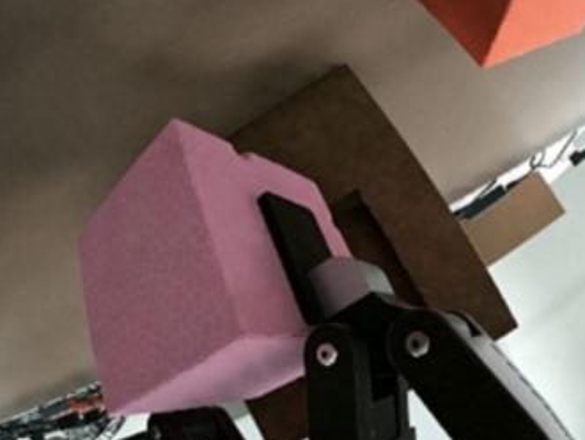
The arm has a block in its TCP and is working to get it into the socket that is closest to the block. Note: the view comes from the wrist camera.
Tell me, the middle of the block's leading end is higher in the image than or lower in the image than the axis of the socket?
lower
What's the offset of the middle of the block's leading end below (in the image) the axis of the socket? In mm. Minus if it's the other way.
3.0
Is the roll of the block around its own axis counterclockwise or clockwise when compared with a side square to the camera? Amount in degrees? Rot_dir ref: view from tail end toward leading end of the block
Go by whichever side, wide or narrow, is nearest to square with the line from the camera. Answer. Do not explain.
31.6° counterclockwise
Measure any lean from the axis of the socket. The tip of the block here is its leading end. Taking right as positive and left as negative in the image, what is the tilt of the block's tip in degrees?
18.5°
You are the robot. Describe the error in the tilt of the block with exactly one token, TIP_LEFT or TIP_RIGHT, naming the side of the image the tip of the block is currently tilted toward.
TIP_RIGHT
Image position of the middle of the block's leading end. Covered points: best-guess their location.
(285, 293)
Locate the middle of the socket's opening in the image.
(330, 287)
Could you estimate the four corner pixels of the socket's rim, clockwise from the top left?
(238, 259), (358, 186), (434, 316), (300, 386)
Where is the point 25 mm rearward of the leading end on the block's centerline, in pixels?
(237, 289)
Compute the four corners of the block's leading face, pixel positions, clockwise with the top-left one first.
(211, 264), (315, 180), (390, 330), (257, 397)
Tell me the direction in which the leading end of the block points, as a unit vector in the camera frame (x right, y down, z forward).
[0.58, 0.18, 0.79]
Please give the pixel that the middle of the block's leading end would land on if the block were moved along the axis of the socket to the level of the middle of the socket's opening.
(301, 295)
